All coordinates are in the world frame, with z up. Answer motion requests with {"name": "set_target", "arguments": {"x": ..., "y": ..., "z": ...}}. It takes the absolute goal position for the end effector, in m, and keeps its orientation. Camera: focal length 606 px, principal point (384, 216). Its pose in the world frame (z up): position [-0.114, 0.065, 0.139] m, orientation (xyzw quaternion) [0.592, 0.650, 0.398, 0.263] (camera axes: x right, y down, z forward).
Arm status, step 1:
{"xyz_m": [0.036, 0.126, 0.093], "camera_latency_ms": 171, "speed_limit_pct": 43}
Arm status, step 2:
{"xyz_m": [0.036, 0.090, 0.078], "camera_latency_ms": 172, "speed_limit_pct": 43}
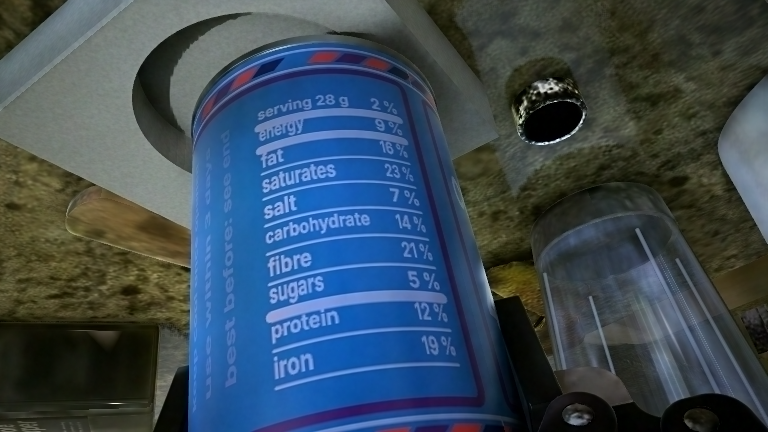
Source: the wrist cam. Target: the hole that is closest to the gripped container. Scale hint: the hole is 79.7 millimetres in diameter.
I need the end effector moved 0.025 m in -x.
{"name": "set_target", "arguments": {"x": 0.011, "y": 0.090, "z": 0.078}}
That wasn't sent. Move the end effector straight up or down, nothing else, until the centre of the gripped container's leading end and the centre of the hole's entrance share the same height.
{"name": "set_target", "arguments": {"x": 0.036, "y": 0.090, "z": 0.065}}
